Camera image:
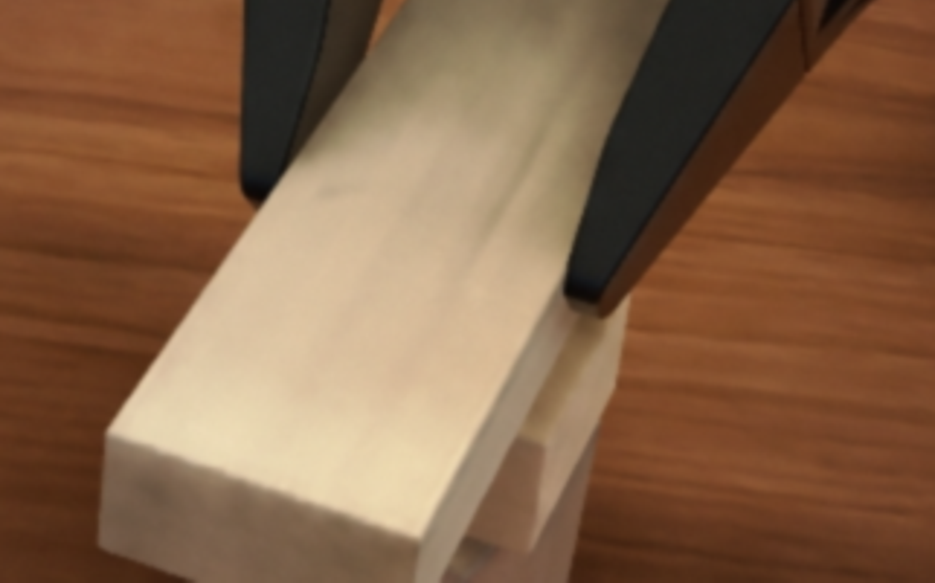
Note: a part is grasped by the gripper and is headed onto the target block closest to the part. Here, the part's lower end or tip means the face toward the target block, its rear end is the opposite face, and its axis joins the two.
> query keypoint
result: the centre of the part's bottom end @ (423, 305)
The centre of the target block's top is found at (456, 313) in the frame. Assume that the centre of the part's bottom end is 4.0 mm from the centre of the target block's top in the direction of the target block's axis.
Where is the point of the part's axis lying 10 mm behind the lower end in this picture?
(434, 227)
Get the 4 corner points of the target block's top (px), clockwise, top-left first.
(374, 190), (639, 277), (546, 448), (263, 351)
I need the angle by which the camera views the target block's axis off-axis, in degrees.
50°
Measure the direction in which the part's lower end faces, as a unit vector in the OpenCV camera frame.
[-0.11, 0.79, 0.60]
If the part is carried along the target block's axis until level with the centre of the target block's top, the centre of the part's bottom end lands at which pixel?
(418, 336)
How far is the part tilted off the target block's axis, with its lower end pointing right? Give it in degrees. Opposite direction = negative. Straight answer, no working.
0
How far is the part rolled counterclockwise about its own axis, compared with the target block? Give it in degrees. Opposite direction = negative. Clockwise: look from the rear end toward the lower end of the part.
1
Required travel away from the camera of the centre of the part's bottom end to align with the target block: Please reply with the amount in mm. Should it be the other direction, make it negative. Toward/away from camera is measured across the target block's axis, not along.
4.4
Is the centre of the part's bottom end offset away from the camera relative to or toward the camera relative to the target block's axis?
toward
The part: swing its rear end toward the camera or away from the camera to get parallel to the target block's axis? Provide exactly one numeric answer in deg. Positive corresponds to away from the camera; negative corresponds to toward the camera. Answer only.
0
